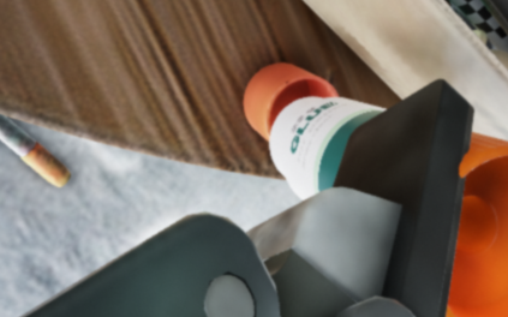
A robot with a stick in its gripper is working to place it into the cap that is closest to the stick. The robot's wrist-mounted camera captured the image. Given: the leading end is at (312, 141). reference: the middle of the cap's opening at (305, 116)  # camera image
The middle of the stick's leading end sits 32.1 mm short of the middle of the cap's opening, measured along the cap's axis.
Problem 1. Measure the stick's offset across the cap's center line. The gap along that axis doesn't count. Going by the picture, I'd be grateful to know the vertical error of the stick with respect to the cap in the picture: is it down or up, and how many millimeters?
Up, 2.8 mm
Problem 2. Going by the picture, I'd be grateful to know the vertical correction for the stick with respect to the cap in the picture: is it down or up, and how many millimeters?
Down, 2.8 mm
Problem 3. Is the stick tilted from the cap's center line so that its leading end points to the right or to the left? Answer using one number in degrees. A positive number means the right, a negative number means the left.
+7
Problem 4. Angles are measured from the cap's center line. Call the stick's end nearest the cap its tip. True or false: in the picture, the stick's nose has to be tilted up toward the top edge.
True
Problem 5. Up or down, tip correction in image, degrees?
Up 9°
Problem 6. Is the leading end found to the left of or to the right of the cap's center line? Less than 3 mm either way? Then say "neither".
left
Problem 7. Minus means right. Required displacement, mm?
-11.3 mm
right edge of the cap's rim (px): (339, 113)
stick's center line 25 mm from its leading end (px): (341, 156)
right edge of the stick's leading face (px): (353, 136)
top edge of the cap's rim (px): (305, 79)
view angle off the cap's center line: 27°
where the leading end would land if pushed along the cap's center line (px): (271, 111)
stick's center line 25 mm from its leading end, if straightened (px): (353, 171)
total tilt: 11°
